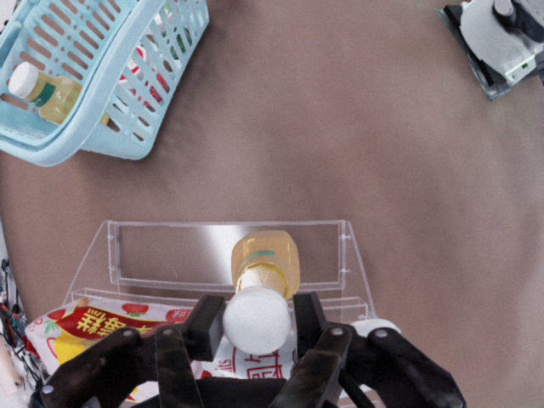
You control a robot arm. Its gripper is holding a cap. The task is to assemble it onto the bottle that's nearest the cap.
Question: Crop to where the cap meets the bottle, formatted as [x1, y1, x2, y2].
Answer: [190, 240, 340, 390]
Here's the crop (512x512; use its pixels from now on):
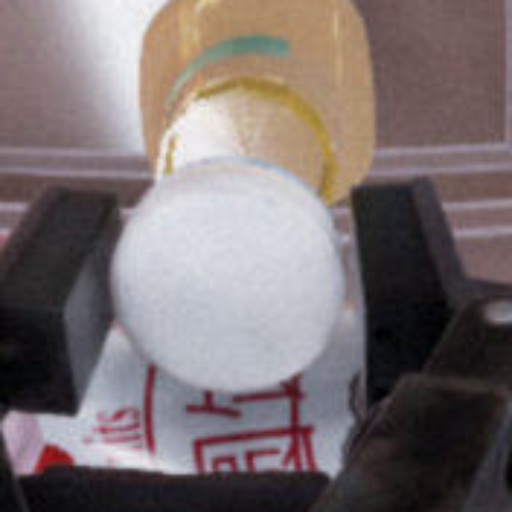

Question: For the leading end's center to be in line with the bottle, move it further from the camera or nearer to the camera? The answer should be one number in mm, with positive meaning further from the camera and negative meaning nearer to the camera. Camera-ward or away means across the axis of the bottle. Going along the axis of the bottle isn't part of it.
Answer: -13.9

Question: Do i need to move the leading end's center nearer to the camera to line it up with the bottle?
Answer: yes
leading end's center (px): [233, 258]
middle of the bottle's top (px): [245, 175]
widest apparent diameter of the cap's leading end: 219 px
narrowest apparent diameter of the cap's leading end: 197 px
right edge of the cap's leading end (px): [341, 275]
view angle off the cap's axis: 21°
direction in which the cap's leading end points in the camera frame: [0.02, 0.06, 1.00]
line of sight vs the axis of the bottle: 16°
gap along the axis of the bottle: 7.5 mm
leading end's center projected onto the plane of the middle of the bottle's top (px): [235, 244]
